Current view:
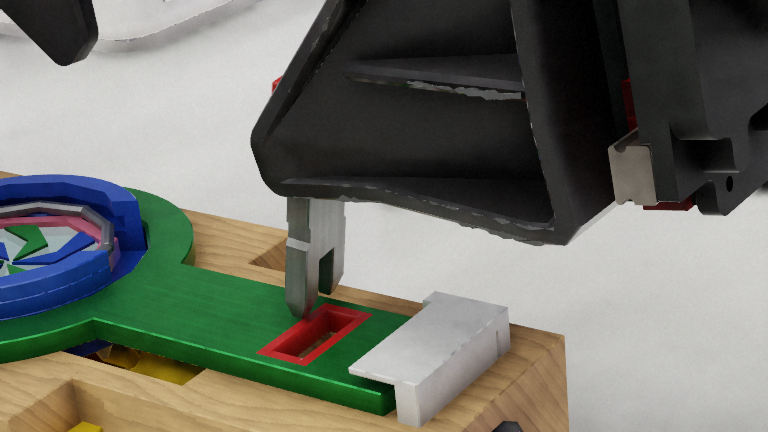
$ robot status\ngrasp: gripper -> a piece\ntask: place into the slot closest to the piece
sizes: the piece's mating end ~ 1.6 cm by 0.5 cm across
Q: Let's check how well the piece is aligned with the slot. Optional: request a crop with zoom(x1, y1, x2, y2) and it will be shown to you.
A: zoom(180, 140, 450, 410)
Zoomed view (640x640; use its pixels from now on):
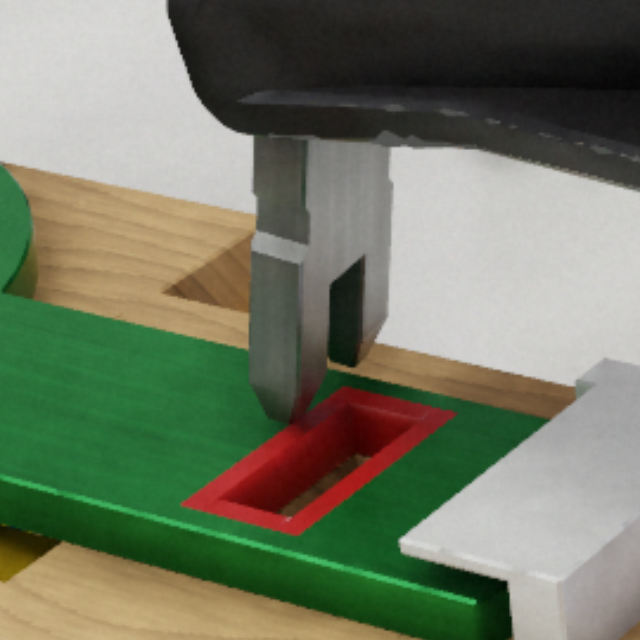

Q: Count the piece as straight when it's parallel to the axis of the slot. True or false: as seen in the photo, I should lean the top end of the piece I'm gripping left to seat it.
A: True

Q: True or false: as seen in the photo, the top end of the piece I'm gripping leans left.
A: False

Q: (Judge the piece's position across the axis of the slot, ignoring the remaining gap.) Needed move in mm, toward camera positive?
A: 11.7 mm

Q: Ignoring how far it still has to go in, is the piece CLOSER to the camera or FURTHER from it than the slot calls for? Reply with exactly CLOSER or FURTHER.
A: FURTHER

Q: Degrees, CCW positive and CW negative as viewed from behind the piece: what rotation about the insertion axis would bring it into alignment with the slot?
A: -7°

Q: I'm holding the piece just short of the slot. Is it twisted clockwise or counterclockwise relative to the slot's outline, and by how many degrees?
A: Counterclockwise, 7 degrees.

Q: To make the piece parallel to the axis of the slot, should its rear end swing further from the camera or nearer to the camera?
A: further

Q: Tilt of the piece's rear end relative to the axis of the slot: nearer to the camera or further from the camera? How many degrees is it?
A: nearer, 5°

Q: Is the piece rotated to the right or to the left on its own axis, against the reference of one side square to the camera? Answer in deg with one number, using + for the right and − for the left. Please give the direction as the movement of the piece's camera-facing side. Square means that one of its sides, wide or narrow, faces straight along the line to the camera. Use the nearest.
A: -28
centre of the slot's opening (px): [321, 458]
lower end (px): [317, 388]
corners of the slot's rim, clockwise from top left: [225, 497], [350, 405], [413, 420], [290, 513]
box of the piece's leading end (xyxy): [258, 345, 375, 432]
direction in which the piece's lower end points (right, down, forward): [-0.05, 0.88, 0.48]
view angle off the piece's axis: 58°
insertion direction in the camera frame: [0.09, 0.91, 0.41]

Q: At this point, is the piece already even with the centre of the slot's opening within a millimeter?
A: yes
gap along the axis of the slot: 0.6 mm
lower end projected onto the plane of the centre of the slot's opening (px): [318, 394]
